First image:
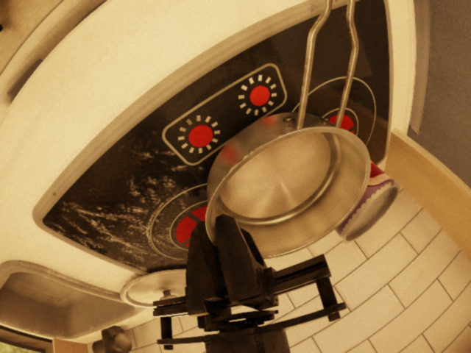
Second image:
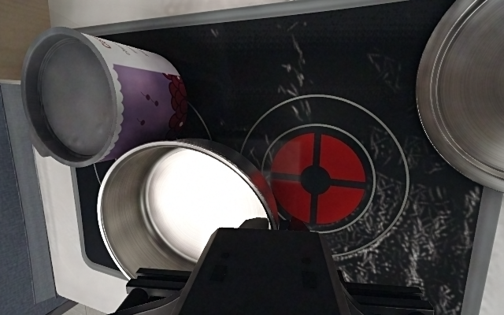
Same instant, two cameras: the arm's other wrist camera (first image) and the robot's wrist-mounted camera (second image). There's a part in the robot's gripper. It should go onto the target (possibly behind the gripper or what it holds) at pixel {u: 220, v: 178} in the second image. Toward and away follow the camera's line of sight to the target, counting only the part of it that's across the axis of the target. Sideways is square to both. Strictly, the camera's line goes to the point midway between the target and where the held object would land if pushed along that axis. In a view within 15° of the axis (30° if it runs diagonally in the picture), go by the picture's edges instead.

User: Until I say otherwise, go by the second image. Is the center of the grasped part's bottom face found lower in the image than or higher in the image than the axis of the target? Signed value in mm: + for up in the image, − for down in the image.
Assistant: -11.4
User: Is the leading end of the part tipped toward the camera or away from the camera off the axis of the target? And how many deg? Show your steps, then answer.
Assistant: Leading end at [205, 209]
30 mm back along its center line: [180, 238]
If it were straight, that would be at [173, 231]
The difference has a component of 1.9 px toward the camera
At about 1.54 px/mm, that's 1.9 / 1.54 = 1.2 mm
Its tail end leans asin(1.2 / 30) = 2° that way, so its leading end points away from the camera
Answer: Away, 2°
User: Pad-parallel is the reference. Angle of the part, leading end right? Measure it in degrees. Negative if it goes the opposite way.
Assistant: 7
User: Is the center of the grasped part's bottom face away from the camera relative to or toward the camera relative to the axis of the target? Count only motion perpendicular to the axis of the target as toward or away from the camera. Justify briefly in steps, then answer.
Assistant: The second image: leading end at [205, 209], target at [220, 178]
The first image: leading end at [278, 176], target at [271, 181]
Let g be the gap along the axis, d the offset away from the second image's camera, and s the offset downward in the second image
s ≈ 11.4 mm
In the second image it looks 16.7 mm out along the axis: 0.52 g + 0.85 d - 0.06 s = 16.7
In the first image it looks 0.2 mm out along the axis: 0.8 g - 0.3 d - 0.53 s = 0.2
Solving: g = 12.6 mm, d = 12.8 mm
Answer: Away
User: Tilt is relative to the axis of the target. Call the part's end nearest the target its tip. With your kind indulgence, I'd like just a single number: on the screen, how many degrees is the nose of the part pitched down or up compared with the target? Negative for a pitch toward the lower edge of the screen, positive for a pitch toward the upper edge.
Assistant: +9°
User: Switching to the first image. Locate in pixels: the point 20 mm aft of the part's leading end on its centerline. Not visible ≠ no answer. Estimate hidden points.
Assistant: [291, 198]
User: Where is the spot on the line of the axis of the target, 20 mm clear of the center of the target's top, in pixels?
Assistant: [285, 200]
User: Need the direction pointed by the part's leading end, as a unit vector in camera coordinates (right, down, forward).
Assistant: [-0.23, -0.62, 0.75]
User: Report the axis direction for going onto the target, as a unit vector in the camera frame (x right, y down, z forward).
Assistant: [-0.38, -0.61, 0.69]
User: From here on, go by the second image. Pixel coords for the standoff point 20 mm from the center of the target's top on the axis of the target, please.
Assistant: [203, 187]
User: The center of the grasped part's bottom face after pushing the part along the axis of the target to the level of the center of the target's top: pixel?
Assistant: [215, 202]
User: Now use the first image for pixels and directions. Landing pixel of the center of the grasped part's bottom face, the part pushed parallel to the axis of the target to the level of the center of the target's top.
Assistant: [268, 164]
